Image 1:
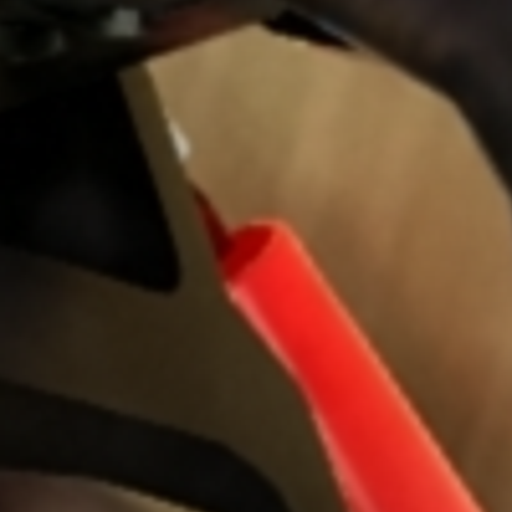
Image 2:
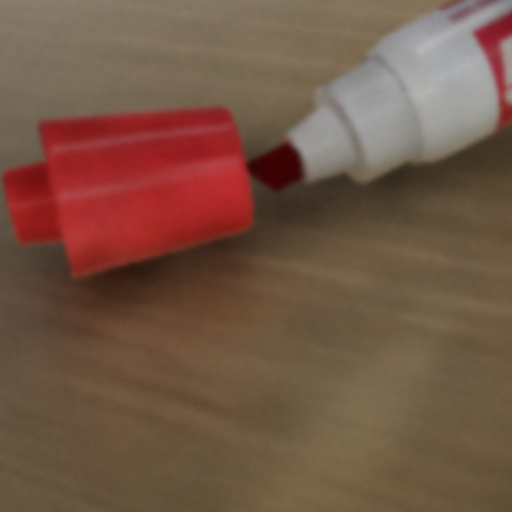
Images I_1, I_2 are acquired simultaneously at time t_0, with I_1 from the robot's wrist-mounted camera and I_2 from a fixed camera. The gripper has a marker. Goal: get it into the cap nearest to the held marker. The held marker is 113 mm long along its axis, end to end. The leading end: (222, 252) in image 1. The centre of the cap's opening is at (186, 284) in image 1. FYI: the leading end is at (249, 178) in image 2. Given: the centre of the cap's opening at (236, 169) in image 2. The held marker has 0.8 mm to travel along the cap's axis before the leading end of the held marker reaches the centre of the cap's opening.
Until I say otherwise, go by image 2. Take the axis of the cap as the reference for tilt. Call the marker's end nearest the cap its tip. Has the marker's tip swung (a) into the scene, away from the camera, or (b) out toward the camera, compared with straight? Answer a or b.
b

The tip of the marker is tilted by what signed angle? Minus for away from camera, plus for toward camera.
+3°

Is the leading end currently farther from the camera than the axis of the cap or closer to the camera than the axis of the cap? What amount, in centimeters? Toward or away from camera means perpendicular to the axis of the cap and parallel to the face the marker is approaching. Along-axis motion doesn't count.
closer, 0.3 cm

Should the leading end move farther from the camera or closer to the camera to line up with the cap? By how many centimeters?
farther, 0.3 cm

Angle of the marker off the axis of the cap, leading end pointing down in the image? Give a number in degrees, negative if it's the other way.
+16

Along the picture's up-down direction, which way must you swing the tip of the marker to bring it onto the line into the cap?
Upward

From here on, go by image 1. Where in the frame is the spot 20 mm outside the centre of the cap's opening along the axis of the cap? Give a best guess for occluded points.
(33, 20)

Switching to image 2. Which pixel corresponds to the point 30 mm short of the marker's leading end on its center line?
(453, 72)

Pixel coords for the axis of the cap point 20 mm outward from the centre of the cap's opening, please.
(388, 140)

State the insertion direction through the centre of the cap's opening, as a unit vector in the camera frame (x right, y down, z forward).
[-0.95, 0.23, -0.19]

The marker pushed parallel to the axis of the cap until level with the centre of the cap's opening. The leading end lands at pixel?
(243, 179)

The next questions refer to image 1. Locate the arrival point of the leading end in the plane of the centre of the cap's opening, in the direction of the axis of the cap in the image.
(228, 262)

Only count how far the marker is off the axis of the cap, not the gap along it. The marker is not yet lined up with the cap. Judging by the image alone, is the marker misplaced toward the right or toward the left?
Toward the right

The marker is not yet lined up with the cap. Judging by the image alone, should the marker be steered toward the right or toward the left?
Toward the left
